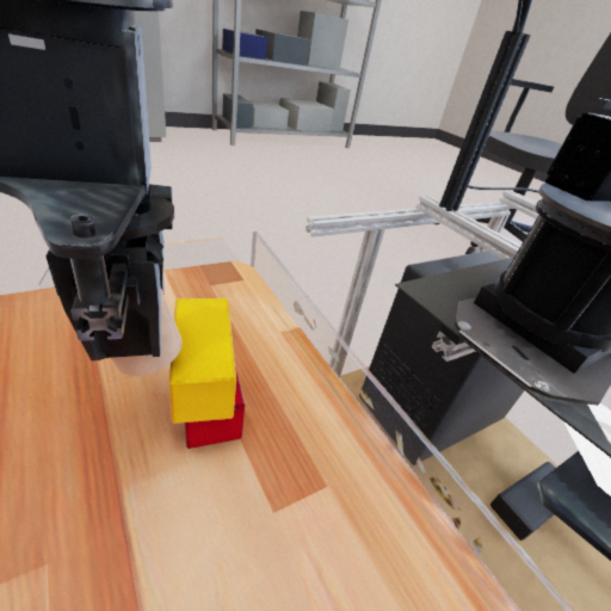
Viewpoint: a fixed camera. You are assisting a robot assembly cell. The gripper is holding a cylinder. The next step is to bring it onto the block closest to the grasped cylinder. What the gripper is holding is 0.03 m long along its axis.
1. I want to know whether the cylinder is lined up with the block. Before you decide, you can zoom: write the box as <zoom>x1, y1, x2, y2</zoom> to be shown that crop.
<zoom>0, 170, 380, 550</zoom>
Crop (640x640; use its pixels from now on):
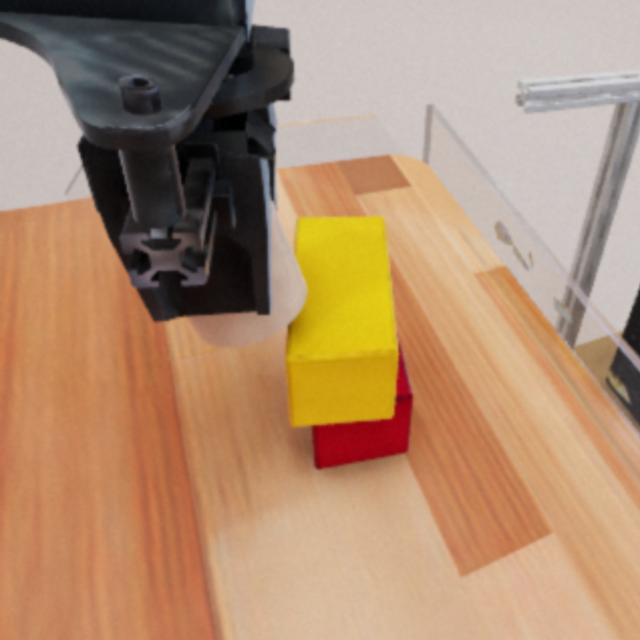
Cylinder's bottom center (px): [251, 304]
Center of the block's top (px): [342, 275]
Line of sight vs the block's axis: 49°
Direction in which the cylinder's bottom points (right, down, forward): [0.07, 0.77, 0.64]
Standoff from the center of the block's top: 4 mm
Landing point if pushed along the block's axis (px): [252, 316]
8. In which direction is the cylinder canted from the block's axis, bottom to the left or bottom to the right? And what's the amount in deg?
Right, 14°
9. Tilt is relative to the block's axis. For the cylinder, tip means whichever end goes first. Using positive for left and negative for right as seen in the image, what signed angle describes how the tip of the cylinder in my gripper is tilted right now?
-14°
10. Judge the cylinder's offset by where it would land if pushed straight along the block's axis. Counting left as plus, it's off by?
24 mm
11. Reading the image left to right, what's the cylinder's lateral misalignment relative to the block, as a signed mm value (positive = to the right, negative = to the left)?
-24 mm
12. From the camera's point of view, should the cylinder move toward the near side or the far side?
Toward the far side.
